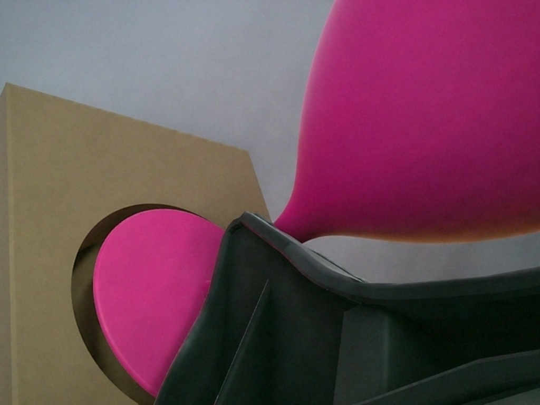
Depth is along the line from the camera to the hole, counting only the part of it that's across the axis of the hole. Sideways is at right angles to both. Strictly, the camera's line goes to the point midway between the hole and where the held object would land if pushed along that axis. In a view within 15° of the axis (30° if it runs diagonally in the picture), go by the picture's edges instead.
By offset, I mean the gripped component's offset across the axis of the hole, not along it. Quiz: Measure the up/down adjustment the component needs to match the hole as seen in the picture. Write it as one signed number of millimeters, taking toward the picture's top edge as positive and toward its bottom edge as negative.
+3.7 mm
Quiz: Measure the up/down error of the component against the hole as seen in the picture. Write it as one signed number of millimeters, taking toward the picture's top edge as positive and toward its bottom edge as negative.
-3.7 mm
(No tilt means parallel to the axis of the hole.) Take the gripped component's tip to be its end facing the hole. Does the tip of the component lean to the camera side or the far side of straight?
It leans to the camera side, by 3°.
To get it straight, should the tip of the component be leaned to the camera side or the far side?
Lean it 3° to the far side.
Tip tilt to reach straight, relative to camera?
3° away from the camera.
